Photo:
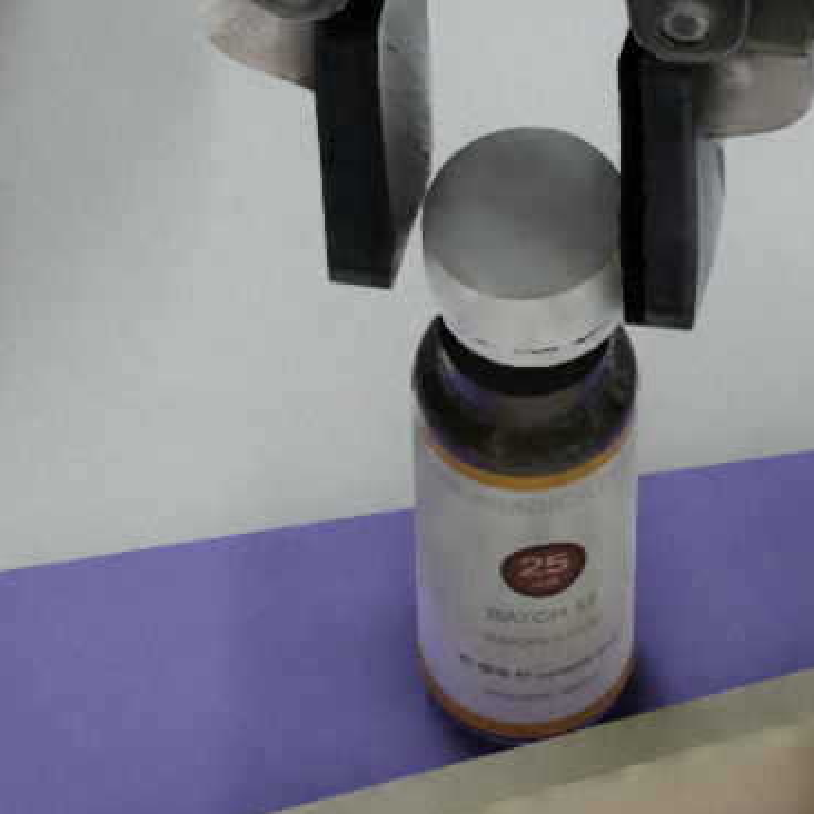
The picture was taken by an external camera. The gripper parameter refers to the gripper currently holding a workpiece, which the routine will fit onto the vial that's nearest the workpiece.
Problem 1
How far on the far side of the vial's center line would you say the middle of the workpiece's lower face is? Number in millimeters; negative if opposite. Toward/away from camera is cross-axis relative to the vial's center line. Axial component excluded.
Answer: -2
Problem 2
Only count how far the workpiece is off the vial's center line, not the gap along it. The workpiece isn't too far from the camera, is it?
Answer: No, it isn't.
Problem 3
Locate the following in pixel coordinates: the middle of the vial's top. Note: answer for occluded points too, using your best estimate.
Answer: [525, 323]
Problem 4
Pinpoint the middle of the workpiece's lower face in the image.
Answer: [534, 282]
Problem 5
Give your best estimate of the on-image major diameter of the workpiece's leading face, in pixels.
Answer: 201 px
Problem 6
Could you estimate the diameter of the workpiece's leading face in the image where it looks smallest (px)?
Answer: 169 px
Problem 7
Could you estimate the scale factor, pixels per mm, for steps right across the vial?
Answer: 9.6
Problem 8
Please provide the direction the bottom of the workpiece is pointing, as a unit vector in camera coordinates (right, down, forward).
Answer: [0.05, 0.54, 0.84]
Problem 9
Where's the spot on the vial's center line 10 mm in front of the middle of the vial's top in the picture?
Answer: [525, 270]
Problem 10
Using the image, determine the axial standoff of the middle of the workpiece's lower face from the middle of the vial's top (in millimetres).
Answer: 11 mm
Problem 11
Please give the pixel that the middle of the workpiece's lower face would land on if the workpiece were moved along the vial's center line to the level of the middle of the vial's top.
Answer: [534, 340]
